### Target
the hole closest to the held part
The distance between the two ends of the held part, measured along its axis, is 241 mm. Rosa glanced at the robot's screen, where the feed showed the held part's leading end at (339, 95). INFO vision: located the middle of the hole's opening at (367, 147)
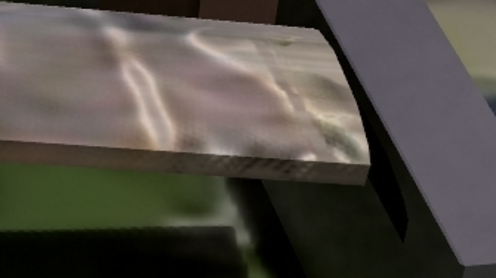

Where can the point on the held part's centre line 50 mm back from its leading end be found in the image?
(80, 76)
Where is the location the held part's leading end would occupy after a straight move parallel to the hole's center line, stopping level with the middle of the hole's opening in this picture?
(360, 94)
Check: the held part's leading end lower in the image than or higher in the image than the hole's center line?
higher
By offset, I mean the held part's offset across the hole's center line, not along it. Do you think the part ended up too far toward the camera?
No
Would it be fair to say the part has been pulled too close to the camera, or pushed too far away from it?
pushed
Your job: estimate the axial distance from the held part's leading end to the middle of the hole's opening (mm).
4.1 mm
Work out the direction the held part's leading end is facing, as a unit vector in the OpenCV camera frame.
[0.92, 0.04, 0.38]
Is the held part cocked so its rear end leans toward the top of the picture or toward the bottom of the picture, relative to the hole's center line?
up
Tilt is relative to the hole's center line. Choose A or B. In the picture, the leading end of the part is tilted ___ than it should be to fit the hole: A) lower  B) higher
A
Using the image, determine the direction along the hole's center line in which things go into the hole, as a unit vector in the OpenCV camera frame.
[0.92, -0.07, 0.37]
